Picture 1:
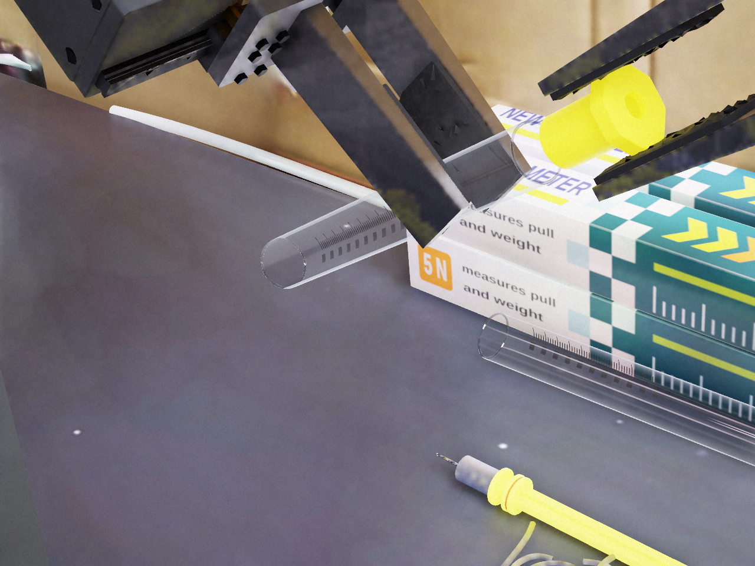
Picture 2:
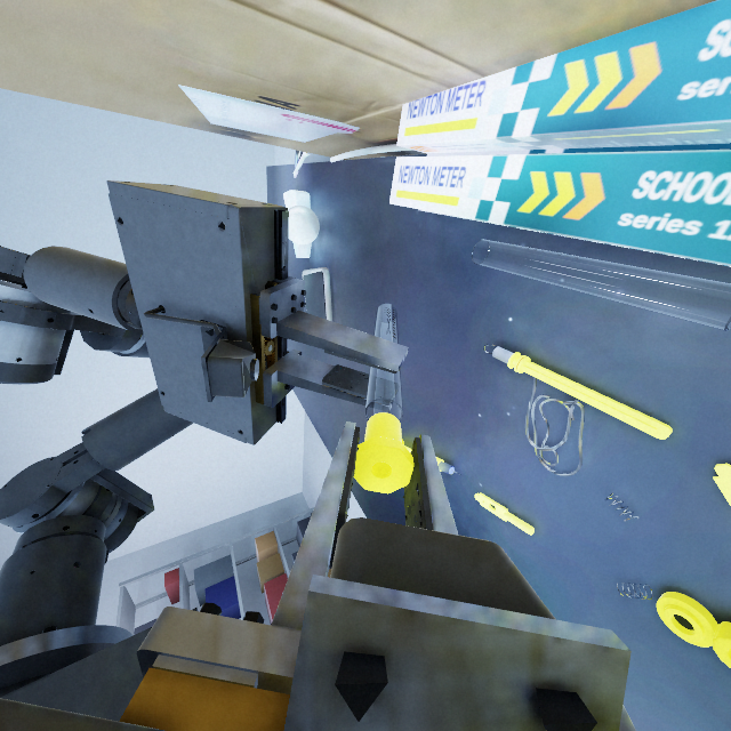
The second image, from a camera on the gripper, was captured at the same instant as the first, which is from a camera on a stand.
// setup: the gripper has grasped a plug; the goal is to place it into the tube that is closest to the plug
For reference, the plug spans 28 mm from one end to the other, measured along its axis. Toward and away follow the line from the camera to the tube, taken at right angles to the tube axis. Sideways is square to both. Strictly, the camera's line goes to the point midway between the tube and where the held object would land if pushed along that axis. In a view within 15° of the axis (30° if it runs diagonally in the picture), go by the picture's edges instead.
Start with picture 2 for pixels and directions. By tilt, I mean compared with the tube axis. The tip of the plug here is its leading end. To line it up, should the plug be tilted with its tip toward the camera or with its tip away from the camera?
Tilt it 6° with its tip toward the camera.
